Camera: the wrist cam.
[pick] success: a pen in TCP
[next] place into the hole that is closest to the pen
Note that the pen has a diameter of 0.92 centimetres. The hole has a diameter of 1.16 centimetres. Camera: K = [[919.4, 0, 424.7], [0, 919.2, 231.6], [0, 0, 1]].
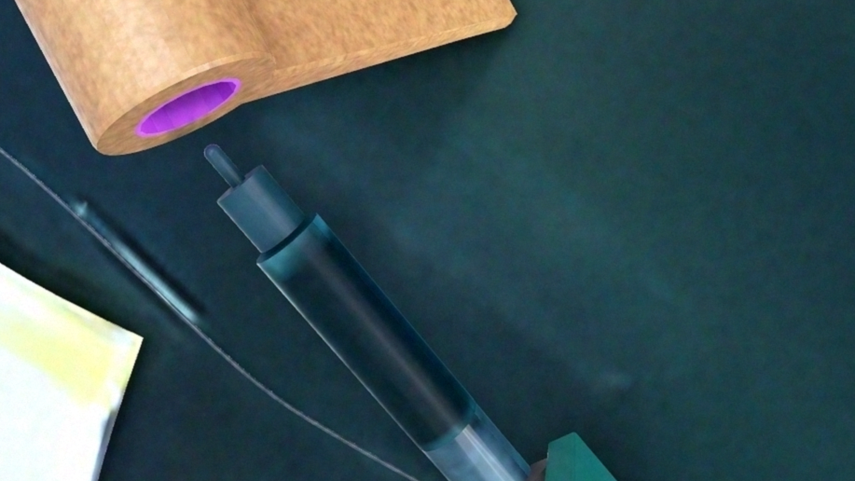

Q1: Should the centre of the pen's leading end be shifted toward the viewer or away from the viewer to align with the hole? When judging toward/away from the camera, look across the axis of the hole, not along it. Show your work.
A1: Leading end at (207, 146), hole at (188, 108)
Gap along the axis ≈ 4.3 mm
Pushed straight in, it lands at (189, 112)
Its miss has a component of 4.6 px away from the viewer
Scale that way ≈ 2.27 px/mm
Offset = 4.6 / 2.27 = 2.0 mm
So: toward

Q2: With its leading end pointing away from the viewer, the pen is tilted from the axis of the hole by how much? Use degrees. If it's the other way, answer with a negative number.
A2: -14

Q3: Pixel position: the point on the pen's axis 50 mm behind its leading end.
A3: (468, 449)

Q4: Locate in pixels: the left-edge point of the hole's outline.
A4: (140, 131)

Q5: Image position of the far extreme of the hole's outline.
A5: (194, 119)

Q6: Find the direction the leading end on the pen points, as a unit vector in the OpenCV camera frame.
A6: [-0.61, -0.75, -0.26]
